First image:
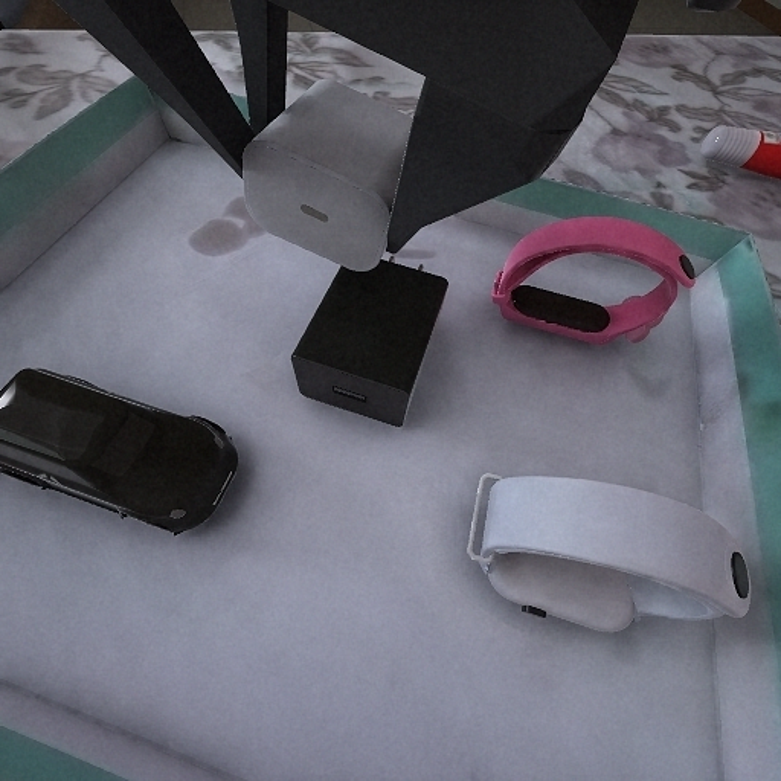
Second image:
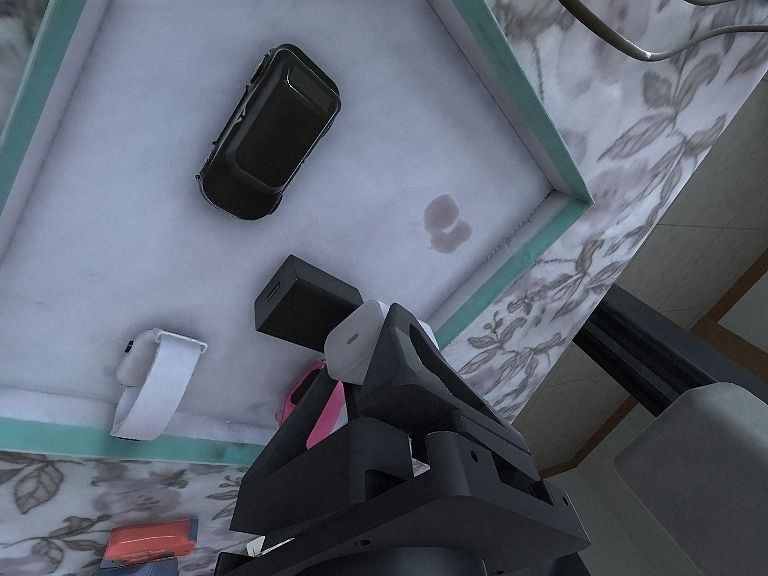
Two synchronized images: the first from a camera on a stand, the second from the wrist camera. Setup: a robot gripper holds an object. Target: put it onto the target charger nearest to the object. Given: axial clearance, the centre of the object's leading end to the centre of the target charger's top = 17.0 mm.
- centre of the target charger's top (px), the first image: (375, 313)
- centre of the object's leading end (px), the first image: (335, 214)
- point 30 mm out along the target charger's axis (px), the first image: (379, 242)
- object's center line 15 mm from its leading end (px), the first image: (342, 173)
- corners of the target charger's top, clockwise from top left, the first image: (350, 248), (448, 278), (406, 392), (289, 354)
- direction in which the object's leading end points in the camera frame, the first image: [-0.26, 0.47, 0.84]
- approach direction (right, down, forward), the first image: [-0.07, 0.48, 0.87]
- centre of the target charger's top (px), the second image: (315, 322)
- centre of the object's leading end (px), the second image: (375, 327)
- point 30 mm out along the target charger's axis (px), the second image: (325, 361)
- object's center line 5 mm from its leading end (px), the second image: (377, 334)
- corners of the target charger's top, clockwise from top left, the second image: (296, 279), (368, 314), (330, 357), (255, 331)
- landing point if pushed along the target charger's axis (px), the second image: (366, 308)
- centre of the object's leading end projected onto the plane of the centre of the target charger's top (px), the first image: (338, 254)
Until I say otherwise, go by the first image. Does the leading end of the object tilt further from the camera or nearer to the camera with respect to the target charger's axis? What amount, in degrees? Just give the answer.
0°
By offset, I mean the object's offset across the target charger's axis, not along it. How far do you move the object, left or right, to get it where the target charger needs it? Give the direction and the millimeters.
13.3 mm right
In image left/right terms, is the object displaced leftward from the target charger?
Yes
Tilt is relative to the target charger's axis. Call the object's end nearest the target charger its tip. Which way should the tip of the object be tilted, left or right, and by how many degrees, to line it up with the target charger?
Right, 11 degrees
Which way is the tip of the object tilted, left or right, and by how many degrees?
Left, 11 degrees
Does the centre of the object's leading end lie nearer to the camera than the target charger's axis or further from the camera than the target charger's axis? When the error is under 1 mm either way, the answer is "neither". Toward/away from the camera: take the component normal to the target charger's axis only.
further
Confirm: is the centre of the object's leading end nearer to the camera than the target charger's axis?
no
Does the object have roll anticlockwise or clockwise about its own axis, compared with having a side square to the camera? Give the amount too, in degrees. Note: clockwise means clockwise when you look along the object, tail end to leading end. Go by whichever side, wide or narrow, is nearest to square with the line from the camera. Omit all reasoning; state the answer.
16° clockwise
